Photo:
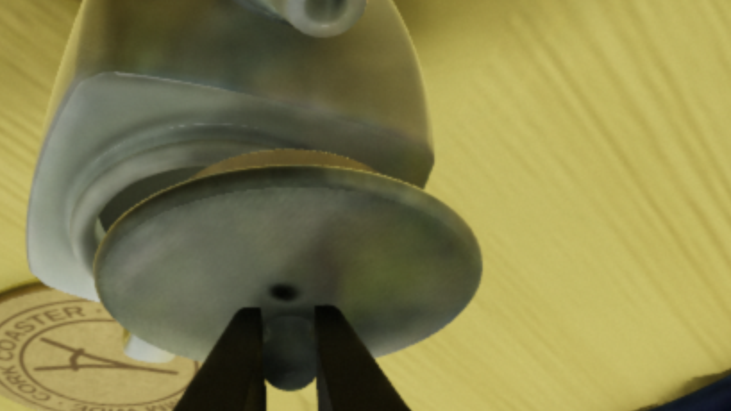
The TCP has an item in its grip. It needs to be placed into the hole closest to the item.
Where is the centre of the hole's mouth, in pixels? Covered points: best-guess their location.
(217, 250)
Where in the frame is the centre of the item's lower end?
(285, 220)
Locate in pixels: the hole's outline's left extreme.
(92, 250)
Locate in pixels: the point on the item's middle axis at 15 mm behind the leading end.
(288, 309)
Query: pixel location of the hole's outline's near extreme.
(213, 167)
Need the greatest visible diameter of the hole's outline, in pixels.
250 px
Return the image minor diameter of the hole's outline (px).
147 px
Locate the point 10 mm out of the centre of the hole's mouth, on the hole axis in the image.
(215, 302)
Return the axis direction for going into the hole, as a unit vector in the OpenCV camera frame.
[-0.01, -0.75, 0.67]
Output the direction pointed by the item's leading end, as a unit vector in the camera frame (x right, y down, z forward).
[-0.01, -0.80, 0.60]
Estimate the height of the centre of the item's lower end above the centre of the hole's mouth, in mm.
2.8 mm
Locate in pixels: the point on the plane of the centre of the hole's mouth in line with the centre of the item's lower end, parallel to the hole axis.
(284, 206)
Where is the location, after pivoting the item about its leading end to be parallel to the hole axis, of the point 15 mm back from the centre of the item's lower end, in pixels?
(288, 304)
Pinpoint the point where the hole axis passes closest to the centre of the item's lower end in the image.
(216, 264)
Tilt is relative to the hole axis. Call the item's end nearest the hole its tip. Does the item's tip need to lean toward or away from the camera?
It needs to lean away from the camera.
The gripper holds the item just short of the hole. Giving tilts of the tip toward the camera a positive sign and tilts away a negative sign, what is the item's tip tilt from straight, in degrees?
+5°
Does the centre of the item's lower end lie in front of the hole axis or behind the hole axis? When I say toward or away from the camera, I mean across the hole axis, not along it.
In front
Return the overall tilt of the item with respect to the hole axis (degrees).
5 degrees
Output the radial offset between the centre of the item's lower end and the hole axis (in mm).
15.7 mm
